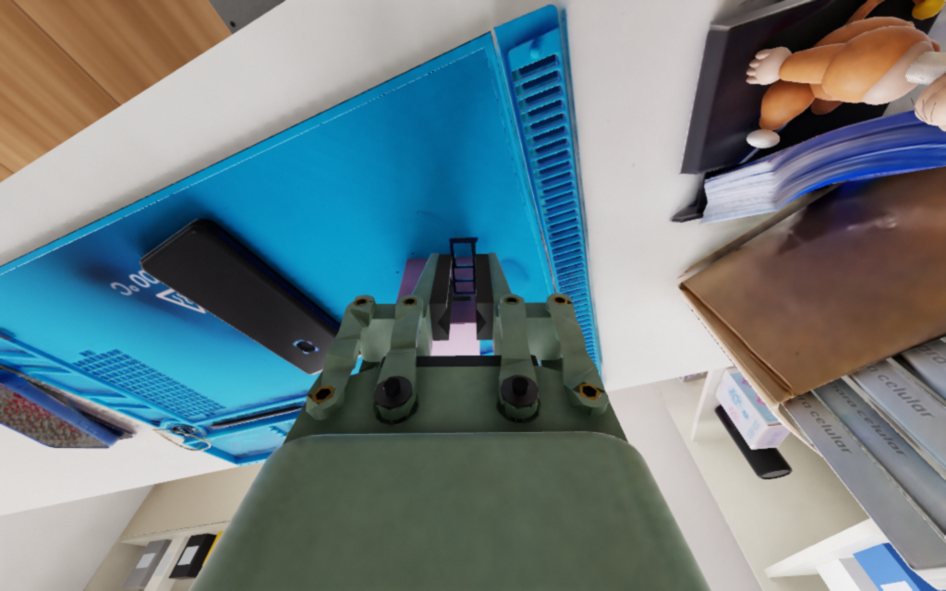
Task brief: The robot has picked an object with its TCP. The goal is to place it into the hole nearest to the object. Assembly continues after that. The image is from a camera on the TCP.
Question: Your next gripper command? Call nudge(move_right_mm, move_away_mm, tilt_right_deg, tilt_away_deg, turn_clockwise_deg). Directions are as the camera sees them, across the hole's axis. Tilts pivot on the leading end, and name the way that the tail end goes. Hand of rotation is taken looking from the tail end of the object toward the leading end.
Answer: nudge(-5.0, 2.4, 0, -5, -2)

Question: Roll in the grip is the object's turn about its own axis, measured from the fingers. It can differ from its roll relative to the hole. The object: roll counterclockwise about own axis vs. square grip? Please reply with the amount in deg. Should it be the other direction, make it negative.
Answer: -1
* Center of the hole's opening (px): [457, 298]
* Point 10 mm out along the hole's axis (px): [456, 286]
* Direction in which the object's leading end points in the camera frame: [0.04, 0.80, 0.59]
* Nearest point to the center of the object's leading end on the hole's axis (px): [456, 291]
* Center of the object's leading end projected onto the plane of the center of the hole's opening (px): [465, 300]
